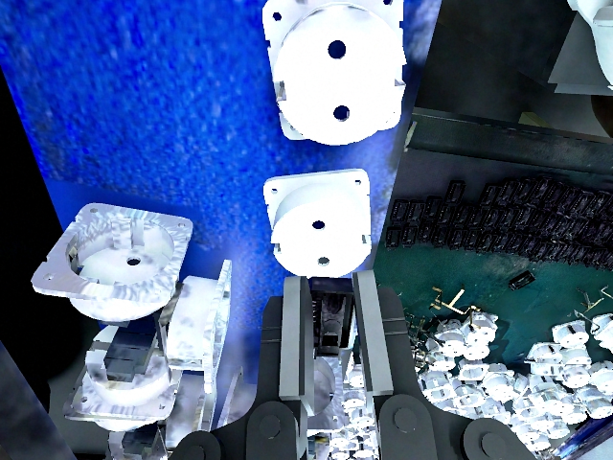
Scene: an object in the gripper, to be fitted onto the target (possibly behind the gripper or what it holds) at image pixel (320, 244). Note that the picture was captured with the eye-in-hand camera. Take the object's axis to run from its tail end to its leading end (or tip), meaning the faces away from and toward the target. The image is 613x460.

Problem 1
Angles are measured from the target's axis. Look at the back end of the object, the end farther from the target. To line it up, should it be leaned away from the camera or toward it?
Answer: Away
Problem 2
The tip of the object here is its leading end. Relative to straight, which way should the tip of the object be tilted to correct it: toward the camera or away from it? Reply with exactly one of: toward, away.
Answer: toward
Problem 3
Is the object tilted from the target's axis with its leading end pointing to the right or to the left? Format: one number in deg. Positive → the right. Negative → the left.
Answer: 1
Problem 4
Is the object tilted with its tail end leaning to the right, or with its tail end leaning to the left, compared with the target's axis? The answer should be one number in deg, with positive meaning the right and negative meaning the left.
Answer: -1
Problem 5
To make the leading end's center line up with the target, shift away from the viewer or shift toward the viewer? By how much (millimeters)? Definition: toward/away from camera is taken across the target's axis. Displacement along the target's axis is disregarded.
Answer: 11.6 mm toward
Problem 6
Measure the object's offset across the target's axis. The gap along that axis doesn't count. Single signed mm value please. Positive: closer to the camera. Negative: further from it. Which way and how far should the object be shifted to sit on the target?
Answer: 11.6
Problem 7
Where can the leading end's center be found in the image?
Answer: (329, 311)
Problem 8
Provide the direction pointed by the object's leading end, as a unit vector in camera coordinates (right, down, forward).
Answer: [0.04, -0.54, 0.84]
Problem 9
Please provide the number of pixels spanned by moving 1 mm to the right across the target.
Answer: 2.4
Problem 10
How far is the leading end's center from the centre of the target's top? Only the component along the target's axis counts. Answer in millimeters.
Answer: 25.9 mm
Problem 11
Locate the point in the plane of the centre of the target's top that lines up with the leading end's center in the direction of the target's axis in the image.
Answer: (326, 265)
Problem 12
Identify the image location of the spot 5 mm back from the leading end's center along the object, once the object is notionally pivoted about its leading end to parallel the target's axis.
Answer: (329, 322)
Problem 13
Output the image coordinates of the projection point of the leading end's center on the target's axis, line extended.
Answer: (322, 290)
